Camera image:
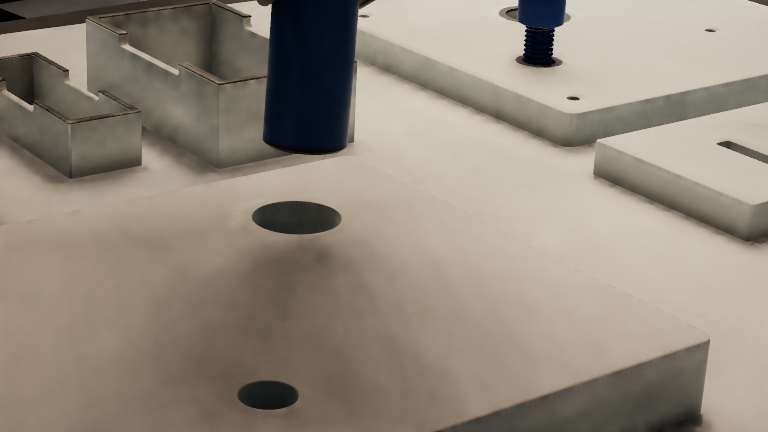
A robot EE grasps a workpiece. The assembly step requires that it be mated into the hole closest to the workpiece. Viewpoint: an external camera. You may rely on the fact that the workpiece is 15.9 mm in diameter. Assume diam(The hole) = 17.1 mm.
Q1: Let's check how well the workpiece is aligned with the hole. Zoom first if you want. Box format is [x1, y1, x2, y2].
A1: [60, 0, 490, 430]
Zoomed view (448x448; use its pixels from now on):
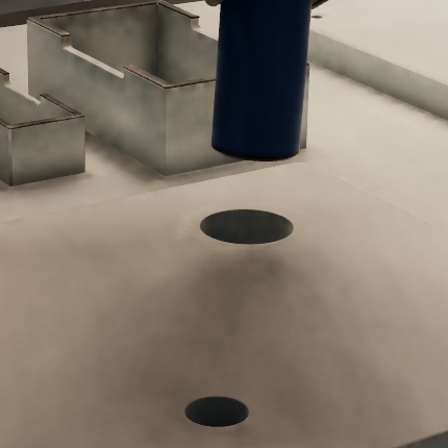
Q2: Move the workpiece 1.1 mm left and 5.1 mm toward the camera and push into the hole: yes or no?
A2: No. That move goes the wrong way. Tilt the workpiece's top 3° left and 5° toward the camera, pivoting on its bottom. Shift the workpiece 1.1 mm left and 5.1 mm away from the camera. Then guide it straight in.
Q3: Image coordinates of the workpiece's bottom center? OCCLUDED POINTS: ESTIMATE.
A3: (255, 150)
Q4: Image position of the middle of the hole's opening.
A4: (246, 225)
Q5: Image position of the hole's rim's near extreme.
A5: (246, 243)
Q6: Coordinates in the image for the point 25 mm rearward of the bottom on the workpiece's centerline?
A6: (265, 12)
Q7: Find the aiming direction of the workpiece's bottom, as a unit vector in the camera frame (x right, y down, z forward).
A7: [-0.09, 0.95, 0.29]
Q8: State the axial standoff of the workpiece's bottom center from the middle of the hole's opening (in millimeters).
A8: 16.6 mm
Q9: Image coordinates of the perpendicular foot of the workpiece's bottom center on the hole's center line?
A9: (249, 141)
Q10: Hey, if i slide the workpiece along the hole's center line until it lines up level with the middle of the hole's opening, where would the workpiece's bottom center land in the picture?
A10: (252, 236)
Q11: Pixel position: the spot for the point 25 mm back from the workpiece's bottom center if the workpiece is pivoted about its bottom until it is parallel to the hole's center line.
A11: (258, 14)
